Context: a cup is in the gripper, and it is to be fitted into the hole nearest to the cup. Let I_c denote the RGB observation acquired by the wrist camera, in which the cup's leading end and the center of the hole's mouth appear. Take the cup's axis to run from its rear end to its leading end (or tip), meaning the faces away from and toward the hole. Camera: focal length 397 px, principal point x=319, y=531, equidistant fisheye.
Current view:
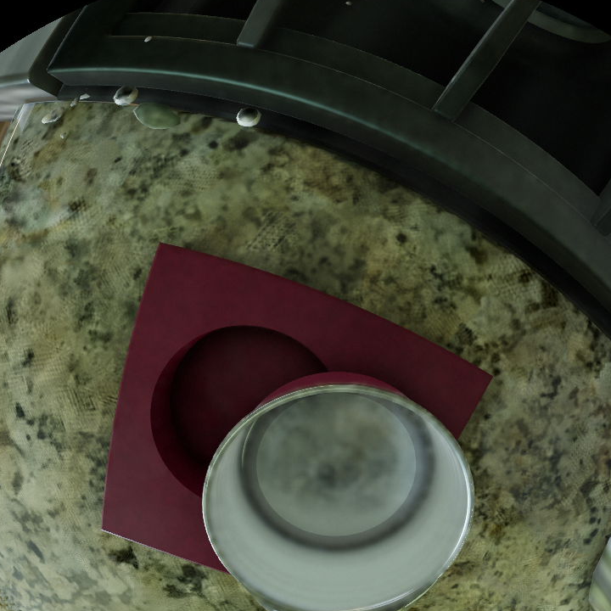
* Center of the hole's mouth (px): x=243, y=424
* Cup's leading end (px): x=336, y=469
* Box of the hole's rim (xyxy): [150, 325, 342, 509]
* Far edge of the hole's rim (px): x=234, y=508
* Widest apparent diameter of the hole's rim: 194 px
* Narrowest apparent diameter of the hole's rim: 183 px
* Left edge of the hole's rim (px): x=150, y=412
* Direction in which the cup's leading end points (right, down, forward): [0.01, -0.58, 0.82]
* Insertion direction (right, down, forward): [0.00, -0.56, 0.83]
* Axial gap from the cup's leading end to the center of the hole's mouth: 12 mm
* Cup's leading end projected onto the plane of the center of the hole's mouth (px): x=334, y=452
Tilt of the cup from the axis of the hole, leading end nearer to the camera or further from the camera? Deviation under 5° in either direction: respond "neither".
neither
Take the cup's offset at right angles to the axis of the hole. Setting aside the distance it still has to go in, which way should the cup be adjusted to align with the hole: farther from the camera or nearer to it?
Nearer
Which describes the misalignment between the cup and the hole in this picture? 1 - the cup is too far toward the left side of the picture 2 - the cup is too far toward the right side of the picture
2
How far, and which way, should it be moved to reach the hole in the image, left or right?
28 mm left
